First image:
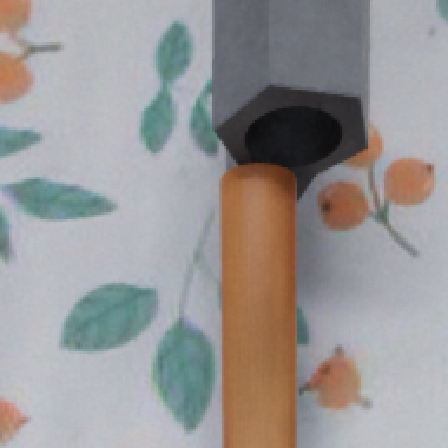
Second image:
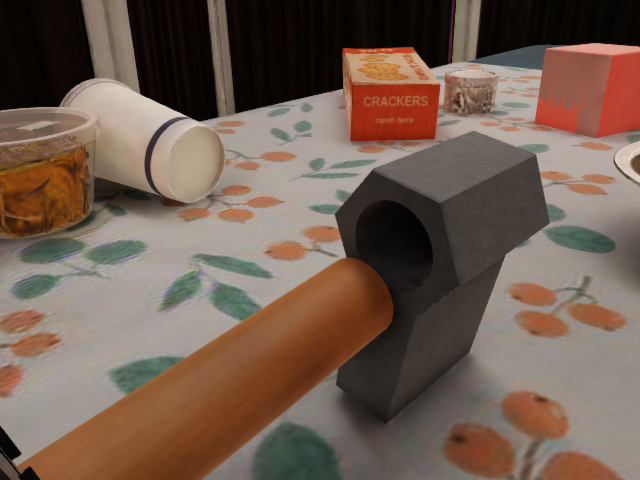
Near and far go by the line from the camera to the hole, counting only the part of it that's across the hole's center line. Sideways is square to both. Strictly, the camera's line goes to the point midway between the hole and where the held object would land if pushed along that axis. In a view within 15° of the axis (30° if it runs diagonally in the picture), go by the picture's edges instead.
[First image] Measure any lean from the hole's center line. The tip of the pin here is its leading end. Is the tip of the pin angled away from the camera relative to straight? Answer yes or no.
no
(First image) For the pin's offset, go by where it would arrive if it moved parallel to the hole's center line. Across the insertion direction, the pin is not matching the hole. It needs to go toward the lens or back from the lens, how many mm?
Toward the lens, 18.1 mm.
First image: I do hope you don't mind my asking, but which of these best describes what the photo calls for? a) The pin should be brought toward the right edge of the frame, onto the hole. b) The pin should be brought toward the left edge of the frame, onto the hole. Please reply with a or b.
a
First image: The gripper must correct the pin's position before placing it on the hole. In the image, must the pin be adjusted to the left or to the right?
To the right
